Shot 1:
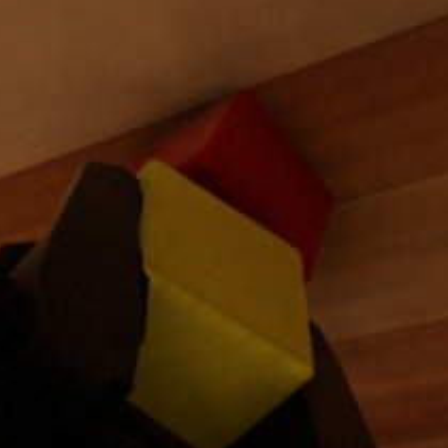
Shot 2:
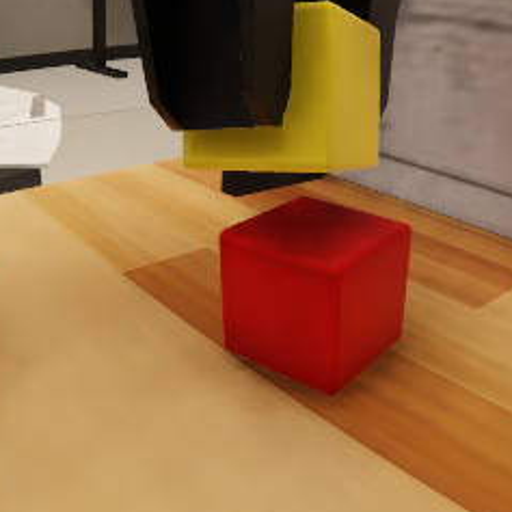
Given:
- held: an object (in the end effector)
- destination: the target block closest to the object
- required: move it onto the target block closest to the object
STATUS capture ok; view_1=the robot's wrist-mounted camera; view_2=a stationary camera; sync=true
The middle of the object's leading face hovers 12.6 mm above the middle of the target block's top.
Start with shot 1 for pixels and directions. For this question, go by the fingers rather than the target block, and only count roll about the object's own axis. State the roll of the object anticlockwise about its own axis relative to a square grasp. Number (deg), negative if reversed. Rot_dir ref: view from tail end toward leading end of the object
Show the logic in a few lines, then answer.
Across its leading end, its midline runs from (98, 214) to (245, 305)
Square in the fingers, that would run from (104, 208) to (238, 311)
So it's rolled about 6° anticlockwise
=> +6

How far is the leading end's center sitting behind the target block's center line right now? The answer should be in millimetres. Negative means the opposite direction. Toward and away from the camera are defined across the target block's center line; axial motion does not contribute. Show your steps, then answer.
Shot 1: leading end at (173, 261), target block at (194, 255)
Shot 2: leading end at (285, 168), target block at (318, 226)
Let g be the gap along the axis, d the offset away from shot 1's camera, and s the offset to the right in shot 1
s ≈ -2.8 mm
In shot 1 it looks 2.4 mm out along the axis: 0.61 g + 0.79 d + 0.01 s = 2.4
In shot 2 it looks 10.9 mm out along the axis: 0.93 g - 0.03 d + 0.37 s = 10.9
Solving: g = 12.6 mm, d = -6.7 mm
=> -6.7

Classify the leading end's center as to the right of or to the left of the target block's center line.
Left

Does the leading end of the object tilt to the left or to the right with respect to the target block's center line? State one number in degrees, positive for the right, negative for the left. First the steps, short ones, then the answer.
Leading end at (173, 261)
20 mm back along its center line: (169, 343)
If it were straight, that would be at (135, 335)
The difference has a component of 34.0 px to the right
At about 6.79 px/mm, that's 34.0 / 6.79 = 5.0 mm
Its tail end leans asin(5.0 / 20) = 14° that way, so its leading end points to the left
=> -14

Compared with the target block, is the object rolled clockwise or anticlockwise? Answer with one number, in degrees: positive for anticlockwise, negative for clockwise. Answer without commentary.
+13

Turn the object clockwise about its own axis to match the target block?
Yes
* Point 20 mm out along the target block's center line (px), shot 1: (161, 323)
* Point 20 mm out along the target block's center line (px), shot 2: (322, 130)
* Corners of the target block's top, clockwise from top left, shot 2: (215, 229), (303, 192), (415, 222), (338, 270)
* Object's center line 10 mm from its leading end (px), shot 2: (286, 117)
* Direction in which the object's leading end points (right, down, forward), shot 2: [-0.01, 0.99, 0.11]
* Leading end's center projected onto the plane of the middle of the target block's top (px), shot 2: (284, 228)
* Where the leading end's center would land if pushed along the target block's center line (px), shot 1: (194, 221)

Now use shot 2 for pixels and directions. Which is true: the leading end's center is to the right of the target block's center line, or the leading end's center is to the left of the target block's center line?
Left

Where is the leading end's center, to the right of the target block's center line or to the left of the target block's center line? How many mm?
Left, 6.9 mm
